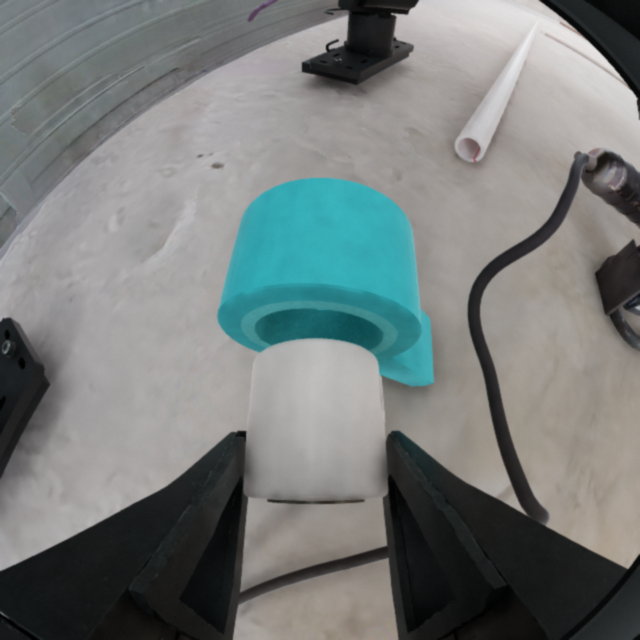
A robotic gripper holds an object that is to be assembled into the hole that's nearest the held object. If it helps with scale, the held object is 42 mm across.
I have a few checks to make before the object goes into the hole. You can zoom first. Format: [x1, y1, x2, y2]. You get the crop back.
[170, 240, 480, 550]
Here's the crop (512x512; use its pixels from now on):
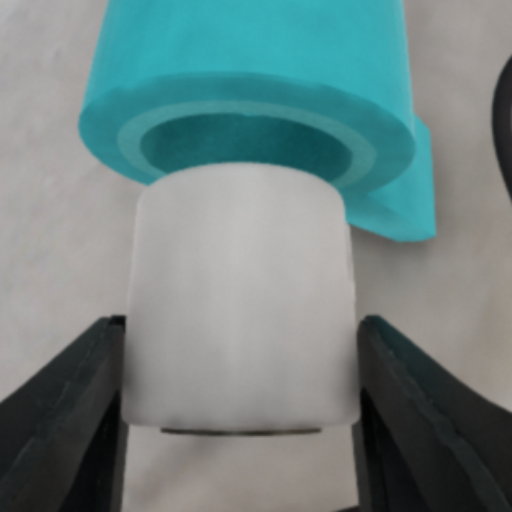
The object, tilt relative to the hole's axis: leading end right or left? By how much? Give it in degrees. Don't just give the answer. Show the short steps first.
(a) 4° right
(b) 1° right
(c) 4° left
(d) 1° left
Leading end at [240, 208]
30 mm back along its center line: [240, 357]
If it were straight, that would be at [229, 358]
The difference has a component of 11.4 px right
At about 5.39 px/mm, that's 11.4 / 5.39 = 2.1 mm
Its back end leans asin(2.1 / 30) = 4° that way, so its leading end points left
Answer: c
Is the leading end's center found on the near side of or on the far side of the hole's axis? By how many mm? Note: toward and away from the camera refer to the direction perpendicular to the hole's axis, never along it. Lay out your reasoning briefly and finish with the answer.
Leading end at [240, 208], hole at [245, 159]
Gap along the axis ≈ 11.6 mm
Pushed straight in, it lands at [244, 155]
Its miss has a component of 4.2 px to the near side
Scale that way ≈ 1.69 px/mm
Offset = 4.2 / 1.69 = 2.5 mm
Answer: near side, 2.5 mm
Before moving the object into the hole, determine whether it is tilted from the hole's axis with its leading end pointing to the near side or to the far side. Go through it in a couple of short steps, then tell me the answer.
If it were straight, the object would be seen about 75° from end-on
It's seen about 67° from end-on
Its back end leans 75 - 67 = 8° to the near side, so its leading end points to the far side
Answer: far side
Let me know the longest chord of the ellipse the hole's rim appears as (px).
213 px
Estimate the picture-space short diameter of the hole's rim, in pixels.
78 px
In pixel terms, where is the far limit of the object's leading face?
[238, 243]
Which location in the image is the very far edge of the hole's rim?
[242, 191]
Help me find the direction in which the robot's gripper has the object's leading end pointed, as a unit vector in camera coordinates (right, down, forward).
[0.00, -0.85, 0.53]
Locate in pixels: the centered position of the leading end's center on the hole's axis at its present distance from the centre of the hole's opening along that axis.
[241, 212]
